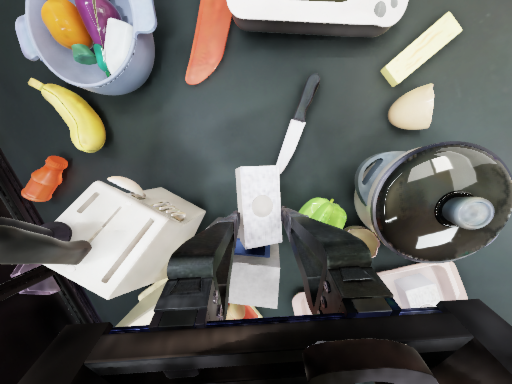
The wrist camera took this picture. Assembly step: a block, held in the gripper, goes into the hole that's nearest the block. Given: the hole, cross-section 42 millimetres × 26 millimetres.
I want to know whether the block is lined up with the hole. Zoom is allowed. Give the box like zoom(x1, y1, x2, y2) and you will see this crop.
zoom(180, 140, 350, 310)
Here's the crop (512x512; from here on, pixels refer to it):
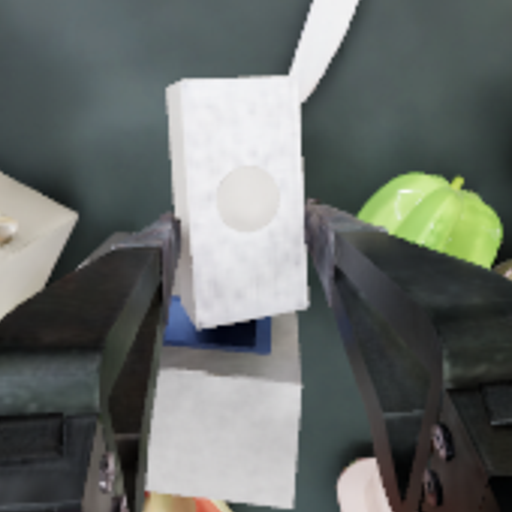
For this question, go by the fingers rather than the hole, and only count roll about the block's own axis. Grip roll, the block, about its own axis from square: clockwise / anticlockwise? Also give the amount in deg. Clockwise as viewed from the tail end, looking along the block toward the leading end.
17° anticlockwise
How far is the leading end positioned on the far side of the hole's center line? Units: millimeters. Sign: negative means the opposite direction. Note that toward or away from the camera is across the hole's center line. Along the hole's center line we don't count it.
-2.1
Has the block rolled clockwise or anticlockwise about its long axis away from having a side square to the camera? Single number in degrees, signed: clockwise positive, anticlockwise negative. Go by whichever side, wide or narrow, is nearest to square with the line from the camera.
-18
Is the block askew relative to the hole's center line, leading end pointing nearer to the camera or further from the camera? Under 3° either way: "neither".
Nearer
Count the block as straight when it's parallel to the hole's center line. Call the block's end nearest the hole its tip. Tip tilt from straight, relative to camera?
5° toward the camera.
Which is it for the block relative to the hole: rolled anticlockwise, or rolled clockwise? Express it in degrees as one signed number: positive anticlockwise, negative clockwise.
24
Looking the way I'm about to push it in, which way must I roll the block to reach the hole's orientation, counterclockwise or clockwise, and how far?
Clockwise, 24°.
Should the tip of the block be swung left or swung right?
It should be swung left.
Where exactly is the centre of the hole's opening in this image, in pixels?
[191, 320]
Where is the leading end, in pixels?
[243, 307]
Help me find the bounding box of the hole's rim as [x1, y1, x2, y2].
[115, 297, 258, 348]
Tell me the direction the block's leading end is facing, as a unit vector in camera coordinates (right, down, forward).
[0.06, 1.00, 0.08]
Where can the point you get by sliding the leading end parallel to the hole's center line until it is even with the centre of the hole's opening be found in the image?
[242, 325]
